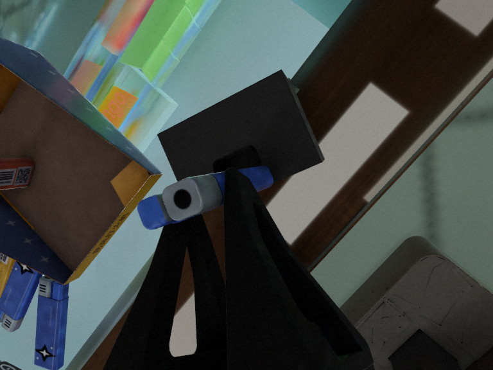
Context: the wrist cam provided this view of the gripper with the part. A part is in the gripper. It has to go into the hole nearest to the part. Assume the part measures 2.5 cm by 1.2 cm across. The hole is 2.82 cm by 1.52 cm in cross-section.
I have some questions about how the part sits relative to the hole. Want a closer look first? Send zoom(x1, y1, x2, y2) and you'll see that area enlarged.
zoom(180, 100, 370, 290)
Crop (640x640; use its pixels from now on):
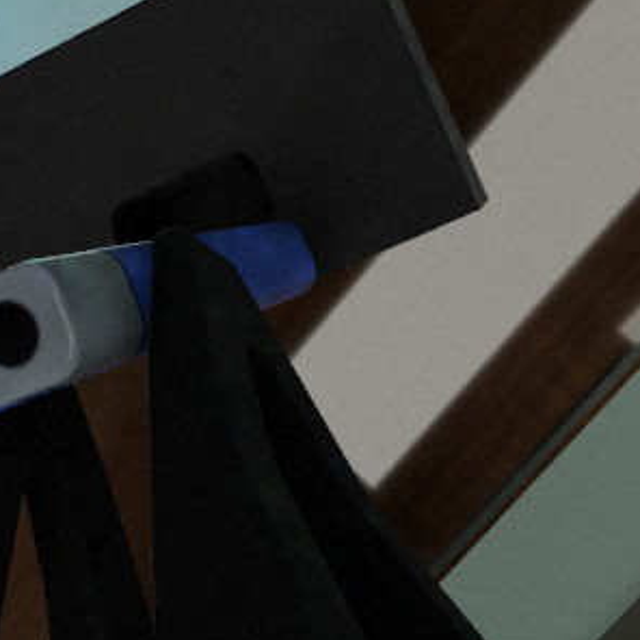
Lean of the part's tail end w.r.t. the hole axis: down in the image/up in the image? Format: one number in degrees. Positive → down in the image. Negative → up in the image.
0
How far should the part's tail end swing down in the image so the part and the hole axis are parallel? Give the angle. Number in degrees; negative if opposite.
0
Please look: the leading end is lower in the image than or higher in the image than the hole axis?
lower
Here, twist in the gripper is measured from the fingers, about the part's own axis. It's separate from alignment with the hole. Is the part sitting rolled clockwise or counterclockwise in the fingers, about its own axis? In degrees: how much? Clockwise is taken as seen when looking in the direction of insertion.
clockwise, 1 deg
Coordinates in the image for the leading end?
[240, 278]
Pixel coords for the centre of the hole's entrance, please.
[191, 217]
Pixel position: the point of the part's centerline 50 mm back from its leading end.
[105, 316]
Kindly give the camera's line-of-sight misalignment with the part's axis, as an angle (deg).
20 deg
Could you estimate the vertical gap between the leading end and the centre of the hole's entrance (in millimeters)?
11 mm
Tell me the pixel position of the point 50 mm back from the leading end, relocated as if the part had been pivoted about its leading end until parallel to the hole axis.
[141, 318]
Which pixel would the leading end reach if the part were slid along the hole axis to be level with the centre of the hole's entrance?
[255, 271]
